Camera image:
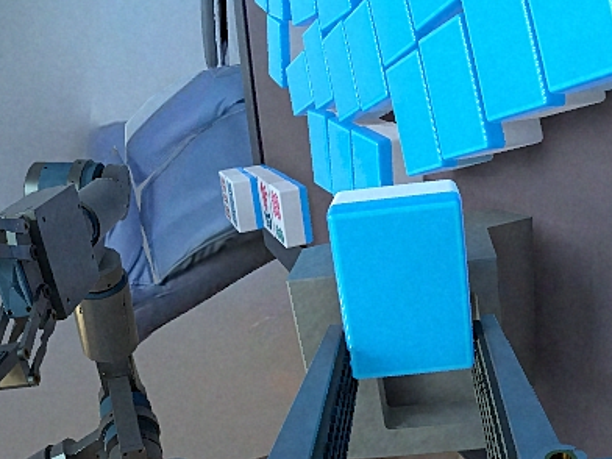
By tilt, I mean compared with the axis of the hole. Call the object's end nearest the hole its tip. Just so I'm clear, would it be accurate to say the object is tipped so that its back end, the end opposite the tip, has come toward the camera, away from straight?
Yes
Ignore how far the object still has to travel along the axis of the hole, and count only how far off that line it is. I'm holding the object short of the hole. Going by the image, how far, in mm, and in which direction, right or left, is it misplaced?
8.5 mm, left
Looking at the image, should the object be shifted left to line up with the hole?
No
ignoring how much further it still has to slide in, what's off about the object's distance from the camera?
it's too close
